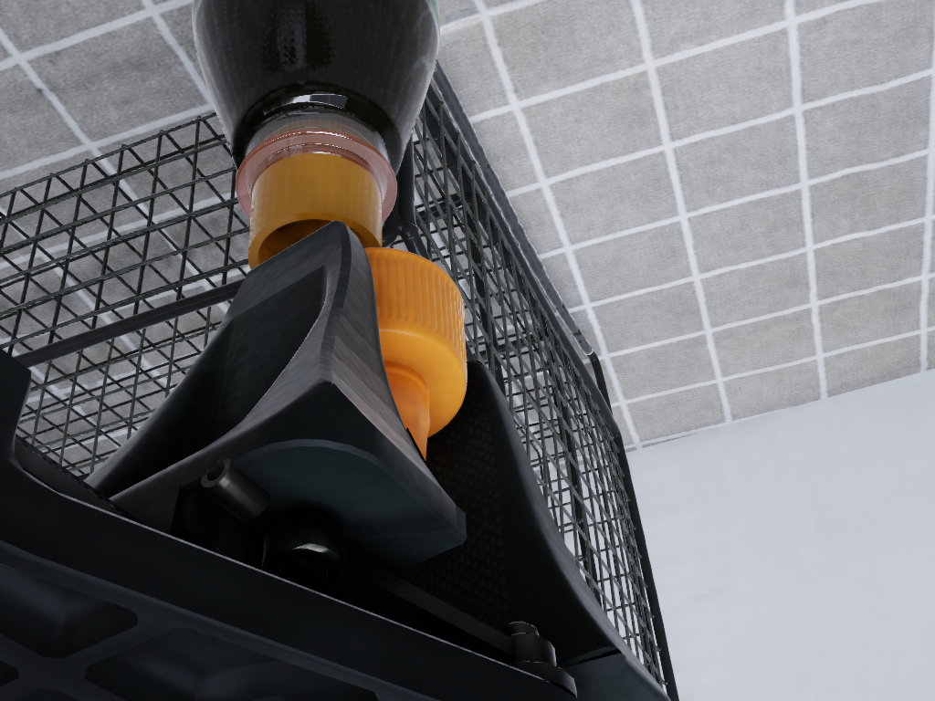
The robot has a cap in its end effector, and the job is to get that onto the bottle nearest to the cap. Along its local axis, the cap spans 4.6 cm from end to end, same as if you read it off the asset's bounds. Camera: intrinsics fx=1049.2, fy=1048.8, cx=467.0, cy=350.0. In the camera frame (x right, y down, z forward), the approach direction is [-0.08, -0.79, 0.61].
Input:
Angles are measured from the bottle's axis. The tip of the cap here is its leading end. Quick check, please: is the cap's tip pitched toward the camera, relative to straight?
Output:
No
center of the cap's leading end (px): [376, 316]
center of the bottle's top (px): [316, 260]
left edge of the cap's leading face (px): [286, 317]
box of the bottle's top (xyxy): [248, 211, 383, 303]
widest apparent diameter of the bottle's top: 135 px
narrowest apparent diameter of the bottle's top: 91 px
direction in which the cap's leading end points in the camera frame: [-0.10, -0.68, 0.73]
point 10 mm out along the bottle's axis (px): [316, 300]
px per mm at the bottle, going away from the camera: 3.6
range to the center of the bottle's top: 20.0 cm
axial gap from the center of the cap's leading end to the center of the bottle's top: 14.5 mm
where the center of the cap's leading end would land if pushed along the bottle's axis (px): [373, 257]
